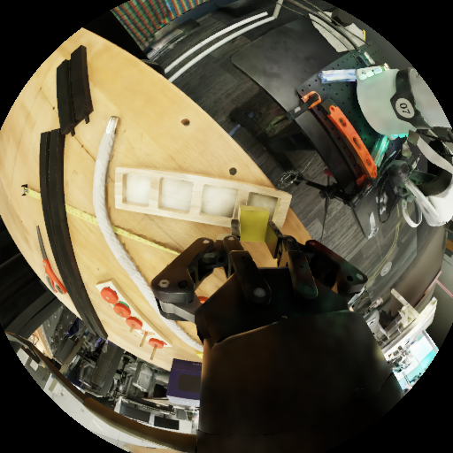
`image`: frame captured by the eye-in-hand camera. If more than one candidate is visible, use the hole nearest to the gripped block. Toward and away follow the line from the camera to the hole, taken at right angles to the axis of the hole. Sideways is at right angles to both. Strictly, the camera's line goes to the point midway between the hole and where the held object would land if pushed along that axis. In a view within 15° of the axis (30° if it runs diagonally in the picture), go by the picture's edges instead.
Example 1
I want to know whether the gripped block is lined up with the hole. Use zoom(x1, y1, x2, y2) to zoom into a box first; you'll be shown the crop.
zoom(190, 150, 310, 270)
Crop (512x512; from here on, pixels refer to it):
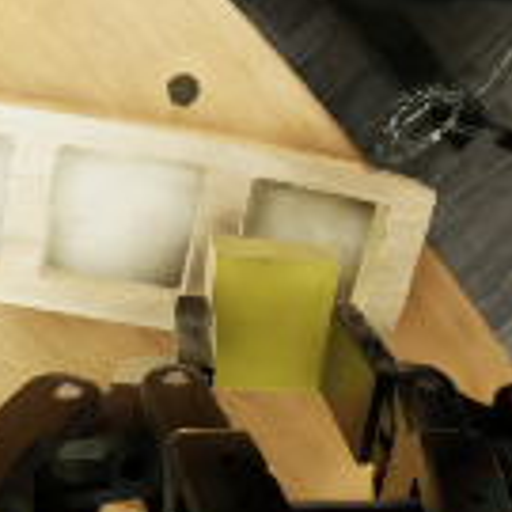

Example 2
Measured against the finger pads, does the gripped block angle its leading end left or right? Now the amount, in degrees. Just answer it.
1 deg left

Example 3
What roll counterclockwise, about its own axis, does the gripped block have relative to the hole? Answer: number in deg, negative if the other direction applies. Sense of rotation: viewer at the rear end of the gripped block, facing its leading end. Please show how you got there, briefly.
Across its leading end, its midline runs from (202, 298) to (314, 306)
Matched to the hole, that would run from (203, 292) to (312, 312)
So it's rolled about 7° counterclockwise
=> 7

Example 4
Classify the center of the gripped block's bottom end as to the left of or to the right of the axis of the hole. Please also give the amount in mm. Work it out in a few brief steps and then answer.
Leading end at (259, 302), hole at (307, 259)
Gap along the axis ≈ 18.4 mm
Pushed straight in, it lands at (248, 278)
Its miss has a component of 60.2 px left
Scale that way ≈ 3.71 px/mm
Offset = 60.2 / 3.71 = 16.2 mm
=> 16.2 mm left

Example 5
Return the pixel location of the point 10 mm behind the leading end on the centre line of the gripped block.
(266, 317)

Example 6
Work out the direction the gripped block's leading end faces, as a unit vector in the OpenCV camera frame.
[-0.03, -0.37, 0.93]

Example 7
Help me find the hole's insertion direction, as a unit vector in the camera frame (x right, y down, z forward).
[-0.02, -0.38, 0.92]

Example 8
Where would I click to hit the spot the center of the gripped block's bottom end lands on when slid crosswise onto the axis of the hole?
(323, 281)

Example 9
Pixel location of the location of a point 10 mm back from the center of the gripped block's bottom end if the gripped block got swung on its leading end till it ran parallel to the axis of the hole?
(265, 317)
